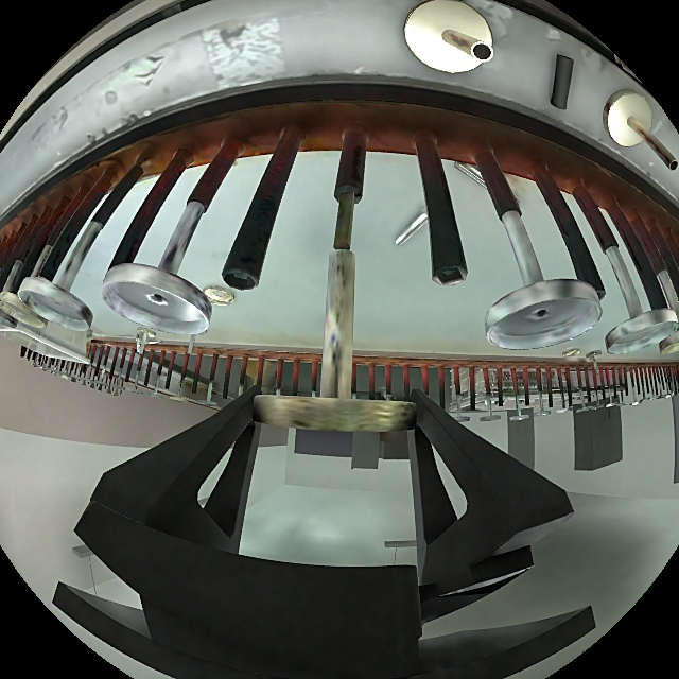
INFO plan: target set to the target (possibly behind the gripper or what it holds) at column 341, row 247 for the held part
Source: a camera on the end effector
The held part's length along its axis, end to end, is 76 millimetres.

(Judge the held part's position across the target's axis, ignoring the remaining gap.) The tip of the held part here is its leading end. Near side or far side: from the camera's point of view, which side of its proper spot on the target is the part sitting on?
Far side

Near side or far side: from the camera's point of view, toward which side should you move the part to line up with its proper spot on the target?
Near side

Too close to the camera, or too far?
Too far.

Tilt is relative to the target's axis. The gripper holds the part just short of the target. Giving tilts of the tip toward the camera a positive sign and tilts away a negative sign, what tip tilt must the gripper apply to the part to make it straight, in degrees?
-5.8°
